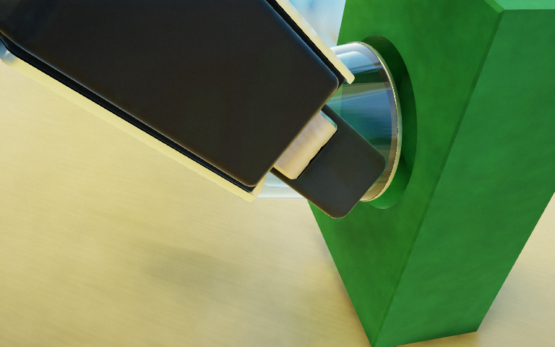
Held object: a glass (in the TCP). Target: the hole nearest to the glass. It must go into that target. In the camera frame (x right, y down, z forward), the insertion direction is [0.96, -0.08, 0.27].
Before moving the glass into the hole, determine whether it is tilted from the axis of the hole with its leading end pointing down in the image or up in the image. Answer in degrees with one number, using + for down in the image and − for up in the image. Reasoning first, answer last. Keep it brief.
Leading end at (358, 122)
10 mm back along its center line: (329, 124)
If it were straight, that would be at (328, 124)
The difference has a component of 0.6 px down in the image
At about 3.27 px/mm, that's 0.6 / 3.27 = 0.2 mm
Its back end leans asin(0.2 / 10) = 1° that way, so its leading end points up in the image
Answer: -1
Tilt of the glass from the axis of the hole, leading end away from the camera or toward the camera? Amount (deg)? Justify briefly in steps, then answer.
If it were straight, the glass would be seen about 66° from end-on
It's seen about 61° from end-on
Its back end leans 66 - 61 = 5° toward the camera, so its leading end points away from the camera
Answer: Away, 5 deg
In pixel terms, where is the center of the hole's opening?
(373, 123)
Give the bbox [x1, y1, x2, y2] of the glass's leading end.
[323, 41, 402, 200]
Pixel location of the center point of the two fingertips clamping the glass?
(325, 157)
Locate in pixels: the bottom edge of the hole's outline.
(378, 208)
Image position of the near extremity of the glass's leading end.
(402, 119)
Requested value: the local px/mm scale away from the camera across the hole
1.4
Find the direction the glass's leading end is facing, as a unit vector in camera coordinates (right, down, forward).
[0.93, -0.11, 0.36]
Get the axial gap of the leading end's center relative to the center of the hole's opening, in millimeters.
4.7 mm
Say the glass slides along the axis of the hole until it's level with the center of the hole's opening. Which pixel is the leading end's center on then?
(372, 121)
